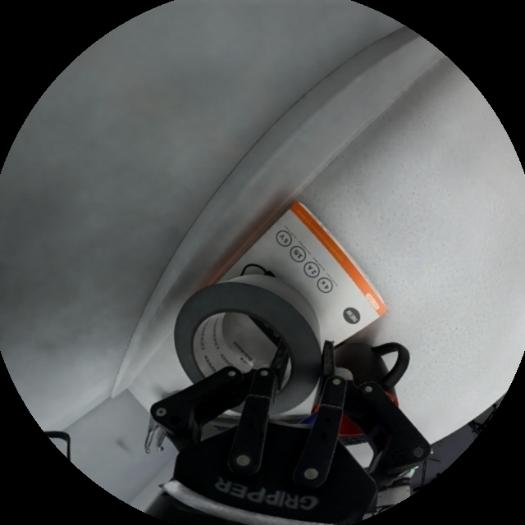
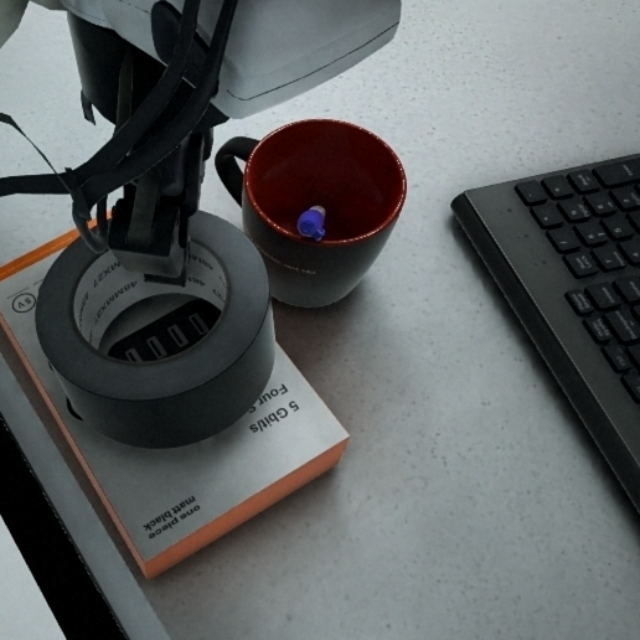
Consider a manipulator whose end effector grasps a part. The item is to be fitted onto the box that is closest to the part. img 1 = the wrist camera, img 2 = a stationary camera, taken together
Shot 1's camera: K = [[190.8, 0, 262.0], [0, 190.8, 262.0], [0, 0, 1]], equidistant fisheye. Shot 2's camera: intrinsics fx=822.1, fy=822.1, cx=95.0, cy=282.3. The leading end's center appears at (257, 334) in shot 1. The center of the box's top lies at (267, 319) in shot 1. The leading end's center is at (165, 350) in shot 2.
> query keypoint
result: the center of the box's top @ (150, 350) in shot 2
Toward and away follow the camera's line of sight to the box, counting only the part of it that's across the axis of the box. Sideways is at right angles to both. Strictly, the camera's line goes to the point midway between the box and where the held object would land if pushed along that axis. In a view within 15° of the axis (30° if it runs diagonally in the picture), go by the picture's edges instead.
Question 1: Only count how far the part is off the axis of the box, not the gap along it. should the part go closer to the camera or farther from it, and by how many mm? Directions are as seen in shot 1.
closer to the camera, 10.8 mm
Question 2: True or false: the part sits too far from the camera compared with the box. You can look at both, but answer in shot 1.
True
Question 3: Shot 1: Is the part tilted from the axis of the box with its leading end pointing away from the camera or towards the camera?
away
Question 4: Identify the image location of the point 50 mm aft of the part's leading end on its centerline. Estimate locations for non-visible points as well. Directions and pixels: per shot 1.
(238, 360)
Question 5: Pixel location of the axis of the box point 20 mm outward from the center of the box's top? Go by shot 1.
(260, 330)
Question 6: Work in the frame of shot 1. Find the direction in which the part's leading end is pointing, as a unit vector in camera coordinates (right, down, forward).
[0.26, -0.05, 0.96]
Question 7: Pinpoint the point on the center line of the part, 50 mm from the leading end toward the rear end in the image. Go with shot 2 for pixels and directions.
(148, 295)
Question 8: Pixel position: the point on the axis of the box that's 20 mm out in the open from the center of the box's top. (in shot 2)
(149, 334)
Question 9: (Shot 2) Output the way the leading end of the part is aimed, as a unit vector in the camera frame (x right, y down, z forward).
[0.23, 0.60, 0.77]
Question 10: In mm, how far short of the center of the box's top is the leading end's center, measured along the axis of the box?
14.7 mm
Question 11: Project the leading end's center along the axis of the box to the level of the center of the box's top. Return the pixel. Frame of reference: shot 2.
(166, 361)
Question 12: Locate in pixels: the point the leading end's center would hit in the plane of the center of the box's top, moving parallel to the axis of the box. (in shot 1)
(263, 327)
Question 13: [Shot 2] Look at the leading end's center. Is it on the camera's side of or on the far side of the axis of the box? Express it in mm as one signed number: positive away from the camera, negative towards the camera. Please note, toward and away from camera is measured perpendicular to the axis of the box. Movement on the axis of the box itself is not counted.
-7.2
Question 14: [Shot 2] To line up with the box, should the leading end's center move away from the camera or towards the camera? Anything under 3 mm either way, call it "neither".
away
